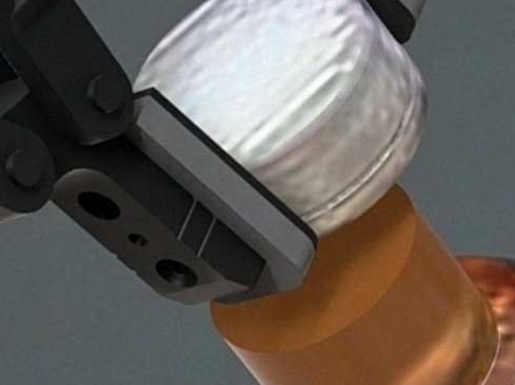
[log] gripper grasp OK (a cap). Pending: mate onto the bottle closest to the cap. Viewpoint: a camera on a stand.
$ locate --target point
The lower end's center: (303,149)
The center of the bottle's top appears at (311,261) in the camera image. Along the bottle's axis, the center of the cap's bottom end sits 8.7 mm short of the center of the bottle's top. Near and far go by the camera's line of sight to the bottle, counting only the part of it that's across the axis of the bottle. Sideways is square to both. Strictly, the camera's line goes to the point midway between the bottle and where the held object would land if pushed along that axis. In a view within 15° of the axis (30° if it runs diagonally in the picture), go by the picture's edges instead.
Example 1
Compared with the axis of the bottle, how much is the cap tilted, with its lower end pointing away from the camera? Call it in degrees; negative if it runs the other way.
2
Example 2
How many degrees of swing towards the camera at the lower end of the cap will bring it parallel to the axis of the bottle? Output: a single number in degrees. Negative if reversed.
2
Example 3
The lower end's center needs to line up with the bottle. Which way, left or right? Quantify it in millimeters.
left, 8.7 mm
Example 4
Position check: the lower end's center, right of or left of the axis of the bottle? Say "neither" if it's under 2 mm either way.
right
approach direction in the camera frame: [0.48, 0.64, 0.60]
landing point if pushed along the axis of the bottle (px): (331,187)
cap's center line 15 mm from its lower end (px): (256,82)
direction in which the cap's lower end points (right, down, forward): [0.46, 0.63, 0.62]
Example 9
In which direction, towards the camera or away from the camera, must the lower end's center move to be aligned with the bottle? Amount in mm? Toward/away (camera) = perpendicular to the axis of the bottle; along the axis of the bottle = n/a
towards, 11.5 mm
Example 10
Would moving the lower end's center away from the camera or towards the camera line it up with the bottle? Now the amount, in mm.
towards, 11.5 mm
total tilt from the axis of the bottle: 2°
